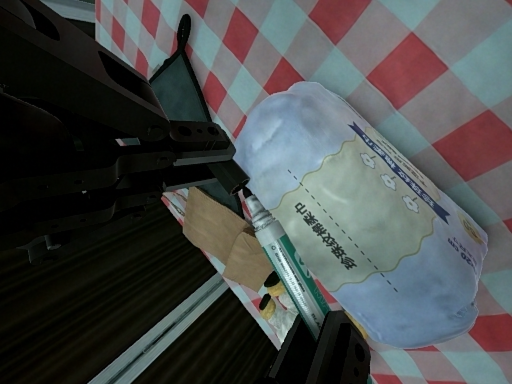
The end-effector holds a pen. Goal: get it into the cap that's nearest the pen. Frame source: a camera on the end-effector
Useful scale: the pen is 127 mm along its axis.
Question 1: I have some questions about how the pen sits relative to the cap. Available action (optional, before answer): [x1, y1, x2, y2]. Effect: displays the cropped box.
[210, 150, 310, 250]
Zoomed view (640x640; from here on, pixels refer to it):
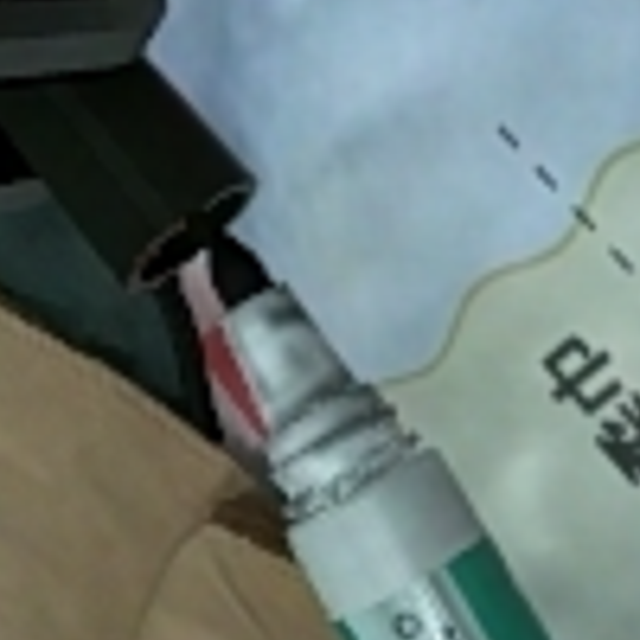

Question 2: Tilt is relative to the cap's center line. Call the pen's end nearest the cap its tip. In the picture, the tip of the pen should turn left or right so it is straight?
left

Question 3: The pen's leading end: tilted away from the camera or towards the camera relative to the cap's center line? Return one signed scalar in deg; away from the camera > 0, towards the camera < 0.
-1

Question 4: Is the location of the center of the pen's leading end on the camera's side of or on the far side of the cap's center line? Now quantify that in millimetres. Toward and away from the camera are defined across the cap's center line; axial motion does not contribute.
Hard to tell from this view: somewhere between 8.0 mm to the camera's side and 4.0 mm to the far side. A closer look or another angle would help.

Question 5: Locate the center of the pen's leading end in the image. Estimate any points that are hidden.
(212, 232)

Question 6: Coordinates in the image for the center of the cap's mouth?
(193, 236)

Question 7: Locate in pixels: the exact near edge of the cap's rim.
(183, 225)

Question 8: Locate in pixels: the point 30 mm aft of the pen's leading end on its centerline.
(378, 519)

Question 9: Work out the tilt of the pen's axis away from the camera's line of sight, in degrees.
79°

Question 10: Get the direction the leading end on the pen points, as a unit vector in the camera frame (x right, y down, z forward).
[-0.50, -0.85, 0.14]

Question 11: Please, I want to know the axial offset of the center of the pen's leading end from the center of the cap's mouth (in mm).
1.5 mm

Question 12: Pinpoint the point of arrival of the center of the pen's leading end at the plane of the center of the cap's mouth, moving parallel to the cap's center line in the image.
(202, 219)
